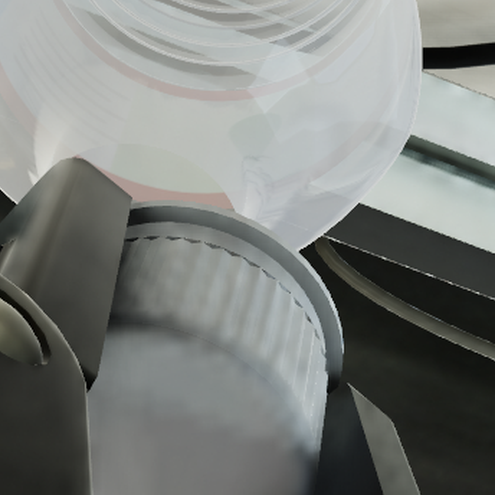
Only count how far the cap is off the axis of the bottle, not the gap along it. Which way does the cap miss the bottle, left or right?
right

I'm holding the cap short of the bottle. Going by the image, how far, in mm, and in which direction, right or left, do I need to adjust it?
7 mm, left

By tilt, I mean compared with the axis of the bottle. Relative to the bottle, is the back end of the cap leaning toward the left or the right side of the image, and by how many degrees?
Toward the left side, 5 degrees

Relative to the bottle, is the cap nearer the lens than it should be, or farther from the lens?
Nearer

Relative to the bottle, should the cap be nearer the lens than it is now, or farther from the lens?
Farther

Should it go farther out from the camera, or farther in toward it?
Farther out from the camera, 4 mm.
